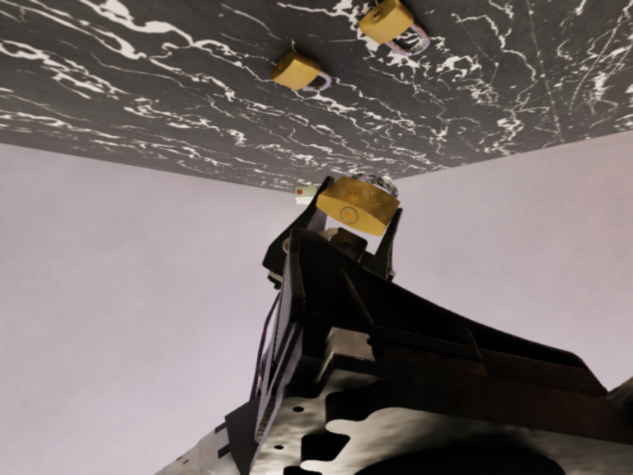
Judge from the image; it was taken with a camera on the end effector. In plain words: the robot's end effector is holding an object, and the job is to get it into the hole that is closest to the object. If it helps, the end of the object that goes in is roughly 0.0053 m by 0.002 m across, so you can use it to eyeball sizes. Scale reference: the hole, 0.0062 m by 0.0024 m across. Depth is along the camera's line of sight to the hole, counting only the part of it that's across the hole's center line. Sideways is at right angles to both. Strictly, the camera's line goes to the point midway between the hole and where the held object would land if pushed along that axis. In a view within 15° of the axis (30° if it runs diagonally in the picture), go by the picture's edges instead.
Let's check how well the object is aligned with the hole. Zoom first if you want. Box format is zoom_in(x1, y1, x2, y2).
zoom_in(310, 190, 410, 290)
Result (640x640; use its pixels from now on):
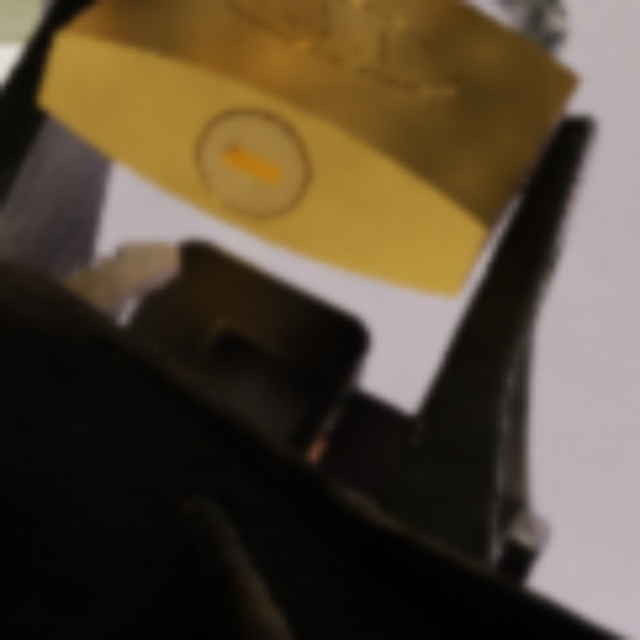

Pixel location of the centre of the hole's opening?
[251, 164]

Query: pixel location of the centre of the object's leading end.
[171, 253]

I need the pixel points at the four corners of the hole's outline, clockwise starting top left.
[226, 142], [283, 168], [276, 187], [220, 161]

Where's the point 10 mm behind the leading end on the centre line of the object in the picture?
[111, 286]

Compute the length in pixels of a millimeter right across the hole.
10.1

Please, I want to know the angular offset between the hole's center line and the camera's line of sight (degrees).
33°

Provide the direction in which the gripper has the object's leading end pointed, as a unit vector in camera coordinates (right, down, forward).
[0.56, -0.31, 0.77]

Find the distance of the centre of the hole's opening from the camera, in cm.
19.6 cm

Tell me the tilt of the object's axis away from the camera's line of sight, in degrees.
36°

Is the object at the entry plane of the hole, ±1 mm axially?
no

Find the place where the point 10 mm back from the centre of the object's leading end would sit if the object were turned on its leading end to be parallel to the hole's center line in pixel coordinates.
[124, 303]

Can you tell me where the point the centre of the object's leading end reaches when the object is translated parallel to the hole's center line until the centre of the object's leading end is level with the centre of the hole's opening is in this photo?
[261, 154]

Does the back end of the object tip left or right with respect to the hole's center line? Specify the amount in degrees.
left, 11°

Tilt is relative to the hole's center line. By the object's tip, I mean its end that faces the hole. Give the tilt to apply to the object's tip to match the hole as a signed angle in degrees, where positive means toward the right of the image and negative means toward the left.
-11°

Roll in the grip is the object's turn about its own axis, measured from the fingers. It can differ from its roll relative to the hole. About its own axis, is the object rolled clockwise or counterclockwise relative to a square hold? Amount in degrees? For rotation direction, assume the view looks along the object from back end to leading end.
Can't tell exactly from this view: probably between 4° clockwise and 24° counterclockwise. I'd look again from closer, or from another side.

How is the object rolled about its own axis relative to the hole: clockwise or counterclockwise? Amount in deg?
Unclear from this view: somewhere between 11° clockwise and 17° counterclockwise. I'd look again from closer, or from another side.

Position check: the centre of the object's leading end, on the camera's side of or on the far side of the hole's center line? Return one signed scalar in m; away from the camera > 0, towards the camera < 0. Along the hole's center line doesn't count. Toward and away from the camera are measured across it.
-0.0016

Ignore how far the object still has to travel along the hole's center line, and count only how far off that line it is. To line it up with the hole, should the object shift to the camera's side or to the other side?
the other side

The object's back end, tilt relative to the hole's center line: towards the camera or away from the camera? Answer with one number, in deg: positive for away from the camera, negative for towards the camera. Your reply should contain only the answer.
-2
